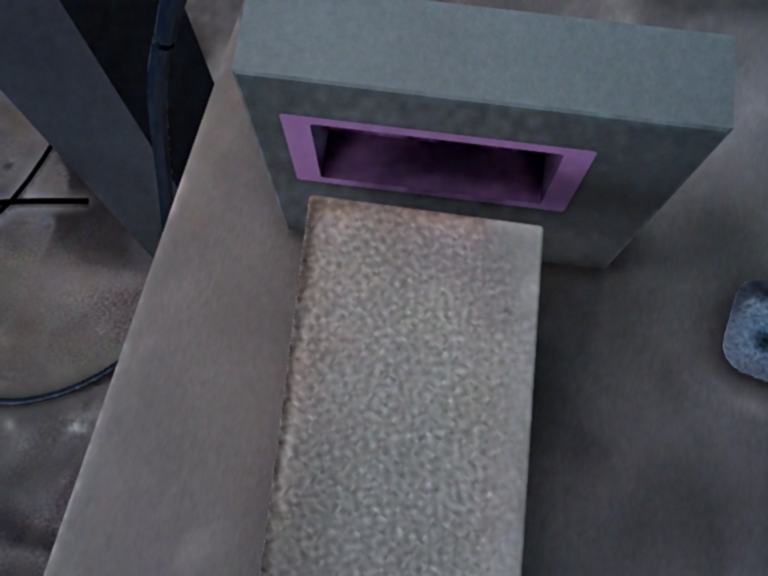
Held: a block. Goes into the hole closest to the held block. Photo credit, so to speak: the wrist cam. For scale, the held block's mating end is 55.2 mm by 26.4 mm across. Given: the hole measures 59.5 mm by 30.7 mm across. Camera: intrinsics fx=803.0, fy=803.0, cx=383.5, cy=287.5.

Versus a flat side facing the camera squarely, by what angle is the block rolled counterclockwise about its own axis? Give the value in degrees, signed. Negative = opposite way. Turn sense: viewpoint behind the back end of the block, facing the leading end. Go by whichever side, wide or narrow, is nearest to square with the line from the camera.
-1
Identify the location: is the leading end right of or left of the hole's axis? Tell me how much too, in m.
0.0004 m left
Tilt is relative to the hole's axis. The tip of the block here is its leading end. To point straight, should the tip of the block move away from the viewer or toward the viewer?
away
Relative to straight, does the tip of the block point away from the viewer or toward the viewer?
toward
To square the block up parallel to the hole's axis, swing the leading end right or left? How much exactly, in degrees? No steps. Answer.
0°
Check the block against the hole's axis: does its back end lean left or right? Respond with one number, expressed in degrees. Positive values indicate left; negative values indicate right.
0
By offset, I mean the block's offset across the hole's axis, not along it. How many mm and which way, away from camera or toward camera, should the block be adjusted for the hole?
1.6 mm toward the camera.
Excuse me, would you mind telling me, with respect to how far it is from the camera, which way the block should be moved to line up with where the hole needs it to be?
Nearer the camera
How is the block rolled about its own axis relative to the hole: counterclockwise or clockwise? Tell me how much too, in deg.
1° clockwise
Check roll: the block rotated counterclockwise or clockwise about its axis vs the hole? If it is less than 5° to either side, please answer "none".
none
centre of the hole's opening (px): [433, 166]
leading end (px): [424, 226]
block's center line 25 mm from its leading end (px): [410, 325]
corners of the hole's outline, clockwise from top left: [309, 124], [565, 154], [540, 204], [320, 176]
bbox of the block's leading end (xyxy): [309, 193, 545, 254]
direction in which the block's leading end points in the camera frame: [0.14, -0.97, 0.22]
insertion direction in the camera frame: [0.13, -0.96, 0.26]
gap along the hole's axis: 0.0153 m
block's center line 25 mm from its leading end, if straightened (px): [411, 324]
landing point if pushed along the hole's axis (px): [431, 169]
